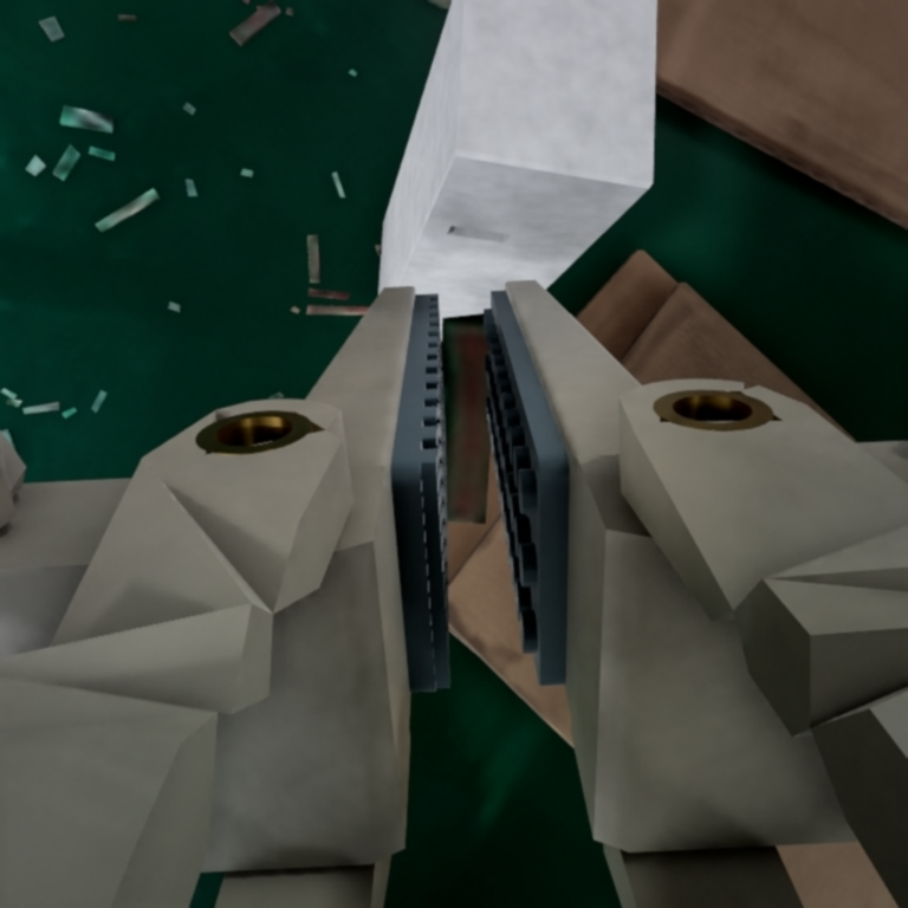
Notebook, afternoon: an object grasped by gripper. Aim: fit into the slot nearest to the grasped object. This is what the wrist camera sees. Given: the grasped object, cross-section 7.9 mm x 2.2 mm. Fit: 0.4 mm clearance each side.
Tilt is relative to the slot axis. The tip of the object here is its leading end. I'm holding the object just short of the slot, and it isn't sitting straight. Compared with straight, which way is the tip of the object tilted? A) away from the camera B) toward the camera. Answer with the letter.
B
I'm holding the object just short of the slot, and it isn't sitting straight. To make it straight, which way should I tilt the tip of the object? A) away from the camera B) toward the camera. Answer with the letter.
A
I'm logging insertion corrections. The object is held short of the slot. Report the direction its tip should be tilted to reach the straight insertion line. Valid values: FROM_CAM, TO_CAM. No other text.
FROM_CAM
